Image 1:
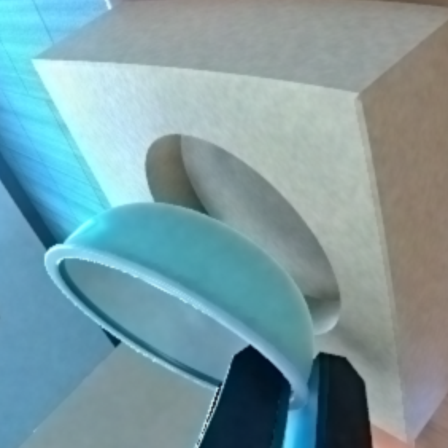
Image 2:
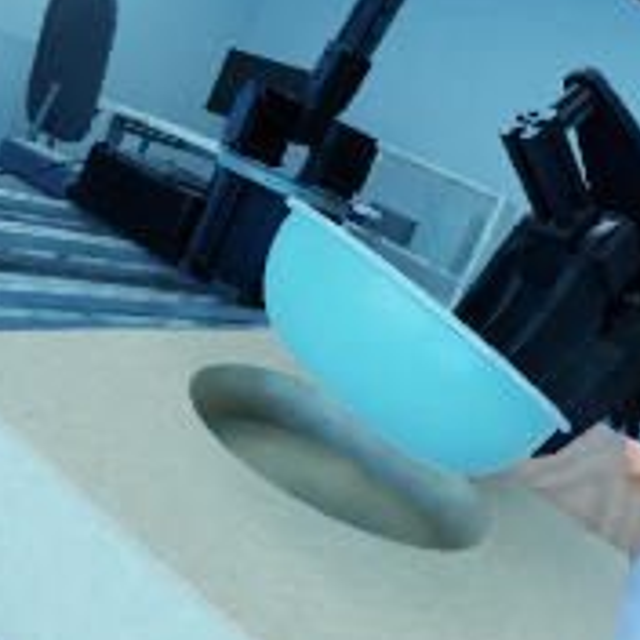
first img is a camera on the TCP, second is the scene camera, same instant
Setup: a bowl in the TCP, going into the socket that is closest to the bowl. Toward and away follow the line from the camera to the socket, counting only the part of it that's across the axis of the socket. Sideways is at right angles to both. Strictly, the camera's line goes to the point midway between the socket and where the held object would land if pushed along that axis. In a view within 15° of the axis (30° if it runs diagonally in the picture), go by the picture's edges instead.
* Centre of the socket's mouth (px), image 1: (235, 242)
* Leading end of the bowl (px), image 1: (216, 259)
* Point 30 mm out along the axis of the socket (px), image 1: (155, 320)
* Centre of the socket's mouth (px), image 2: (345, 445)
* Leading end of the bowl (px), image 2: (358, 401)
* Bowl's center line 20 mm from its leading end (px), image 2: (420, 324)
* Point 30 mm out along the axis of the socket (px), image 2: (412, 313)
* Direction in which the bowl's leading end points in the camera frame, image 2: [-0.59, 0.76, 0.26]
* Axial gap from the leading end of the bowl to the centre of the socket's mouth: 8.6 mm
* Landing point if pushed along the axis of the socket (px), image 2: (340, 437)
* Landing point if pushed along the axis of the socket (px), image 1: (238, 237)

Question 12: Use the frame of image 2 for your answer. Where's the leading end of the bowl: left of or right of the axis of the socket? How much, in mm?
Left, 1.7 mm

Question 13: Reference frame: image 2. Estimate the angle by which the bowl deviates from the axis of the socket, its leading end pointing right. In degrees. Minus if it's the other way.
-12.5

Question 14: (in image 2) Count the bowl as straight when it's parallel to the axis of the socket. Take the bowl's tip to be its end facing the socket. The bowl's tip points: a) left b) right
a

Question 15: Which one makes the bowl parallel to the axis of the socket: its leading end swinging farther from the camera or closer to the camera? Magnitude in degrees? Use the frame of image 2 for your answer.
Farther, 7.7°

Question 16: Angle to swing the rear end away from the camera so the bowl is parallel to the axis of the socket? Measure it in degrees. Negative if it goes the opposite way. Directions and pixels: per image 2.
-7.7
